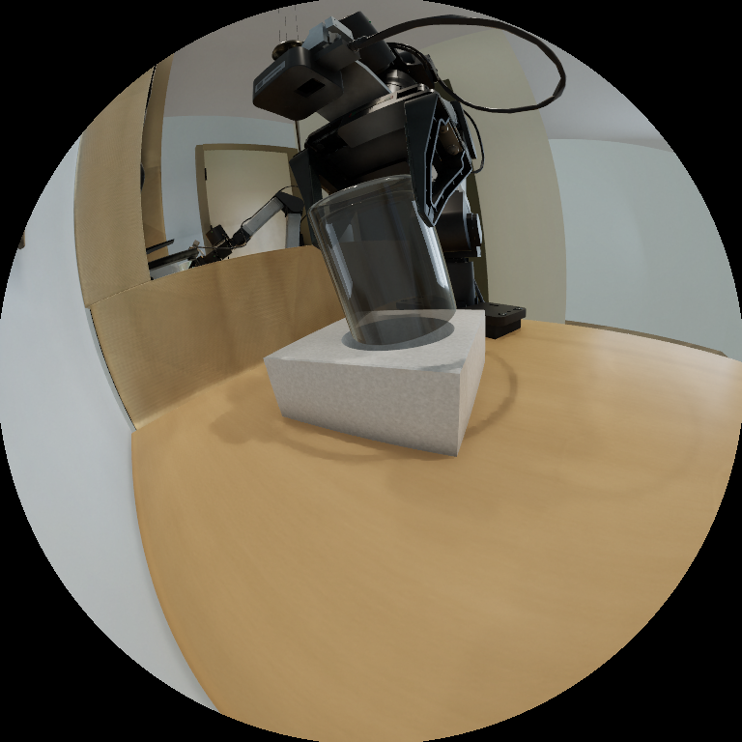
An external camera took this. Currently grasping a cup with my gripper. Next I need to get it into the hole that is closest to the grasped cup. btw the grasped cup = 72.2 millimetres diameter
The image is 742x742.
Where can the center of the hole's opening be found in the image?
(397, 330)
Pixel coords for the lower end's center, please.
(402, 315)
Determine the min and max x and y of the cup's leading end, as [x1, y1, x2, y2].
[351, 294, 456, 345]
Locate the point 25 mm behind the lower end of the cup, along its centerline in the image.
(392, 281)
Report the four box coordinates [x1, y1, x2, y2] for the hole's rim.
[341, 317, 454, 350]
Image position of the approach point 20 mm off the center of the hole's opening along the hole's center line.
(393, 301)
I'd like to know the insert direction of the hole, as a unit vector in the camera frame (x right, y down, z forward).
[0.15, 0.91, 0.40]
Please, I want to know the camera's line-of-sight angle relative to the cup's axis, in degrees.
68
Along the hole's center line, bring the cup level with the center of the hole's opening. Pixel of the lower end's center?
(404, 329)
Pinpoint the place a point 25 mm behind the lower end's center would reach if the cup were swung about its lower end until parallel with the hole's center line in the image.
(398, 278)
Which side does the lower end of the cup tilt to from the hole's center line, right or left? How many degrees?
9° right
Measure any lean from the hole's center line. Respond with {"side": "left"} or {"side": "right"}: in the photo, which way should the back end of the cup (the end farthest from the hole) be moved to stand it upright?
{"side": "right"}
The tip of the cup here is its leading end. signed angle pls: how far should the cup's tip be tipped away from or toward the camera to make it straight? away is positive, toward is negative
-10°
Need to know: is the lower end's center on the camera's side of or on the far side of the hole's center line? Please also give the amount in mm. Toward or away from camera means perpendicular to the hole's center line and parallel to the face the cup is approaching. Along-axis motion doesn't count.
Hard to tell from this view: probably between 7.0 mm to the camera's side and 4.0 mm to the far side. A closer look or another angle would help.
